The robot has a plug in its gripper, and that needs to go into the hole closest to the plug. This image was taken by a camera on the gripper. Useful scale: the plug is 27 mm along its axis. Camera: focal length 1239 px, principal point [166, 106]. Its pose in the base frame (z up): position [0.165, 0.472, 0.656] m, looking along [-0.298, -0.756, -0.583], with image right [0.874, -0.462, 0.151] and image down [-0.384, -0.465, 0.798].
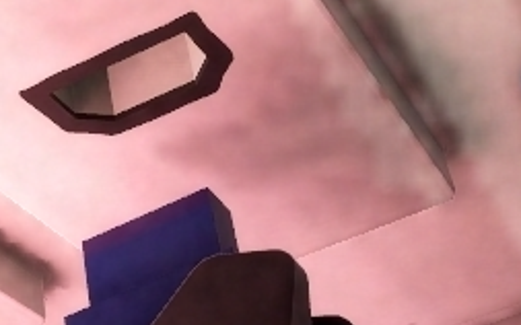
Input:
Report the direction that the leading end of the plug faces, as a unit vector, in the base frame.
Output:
[-0.02, -0.08, -1.00]
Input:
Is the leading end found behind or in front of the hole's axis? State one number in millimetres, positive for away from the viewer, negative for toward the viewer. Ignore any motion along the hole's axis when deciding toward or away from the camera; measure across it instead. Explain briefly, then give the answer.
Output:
Leading end at [160, 230], hole at [135, 84]
Gap along the axis ≈ 15.6 mm
Pushed straight in, it lands at [141, 123]
Its miss has a component of 39.9 px away from the viewer
Scale that way ≈ 4.82 px/mm
Offset = 39.9 / 4.82 = 8.3 mm
Answer: 8.3
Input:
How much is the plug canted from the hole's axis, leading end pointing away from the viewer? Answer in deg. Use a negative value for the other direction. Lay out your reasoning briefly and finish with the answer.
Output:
Leading end at [160, 230]
10 mm back along its center line: [171, 303]
If it were straight, that would be at [173, 306]
The difference has a component of 3.4 px toward the viewer
At about 4.05 px/mm, that's 3.4 / 4.05 = 0.8 mm
Its tail end leans asin(0.8 / 10) = 5° that way, so its leading end points away from the viewer
Answer: 5
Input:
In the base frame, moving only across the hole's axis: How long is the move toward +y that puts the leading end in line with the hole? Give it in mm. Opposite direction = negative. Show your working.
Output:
Move to the right ≈ 0.1 mm, along [0.92, -0.39, 0.00]
Move away from the viewer ≈ -8.3 mm, along [-0.39, -0.92, 0.00]
y: 0.1 × -0.39 + -8.3 × -0.92 = 7.6 mm
Answer: 7.6
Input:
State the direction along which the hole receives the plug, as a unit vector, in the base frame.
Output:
[0.00, 0.00, -1.00]
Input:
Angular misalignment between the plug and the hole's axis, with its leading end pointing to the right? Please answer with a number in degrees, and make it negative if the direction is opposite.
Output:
1
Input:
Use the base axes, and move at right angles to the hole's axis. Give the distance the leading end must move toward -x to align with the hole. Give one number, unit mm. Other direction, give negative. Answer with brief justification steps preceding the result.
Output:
Move to the right ≈ 0.1 mm, along [0.92, -0.39, 0.00]
Move away from the viewer ≈ -8.3 mm, along [-0.39, -0.92, 0.00]
x: 0.1 × 0.92 + -8.3 × -0.39 = 3.3 mm
Answer: -3.3
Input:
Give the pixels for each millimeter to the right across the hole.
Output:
8.4
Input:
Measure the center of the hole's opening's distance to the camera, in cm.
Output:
14.8 cm
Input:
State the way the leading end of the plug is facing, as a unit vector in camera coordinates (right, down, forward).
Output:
[-0.13, -0.75, 0.65]
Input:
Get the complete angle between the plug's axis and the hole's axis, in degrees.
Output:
5°
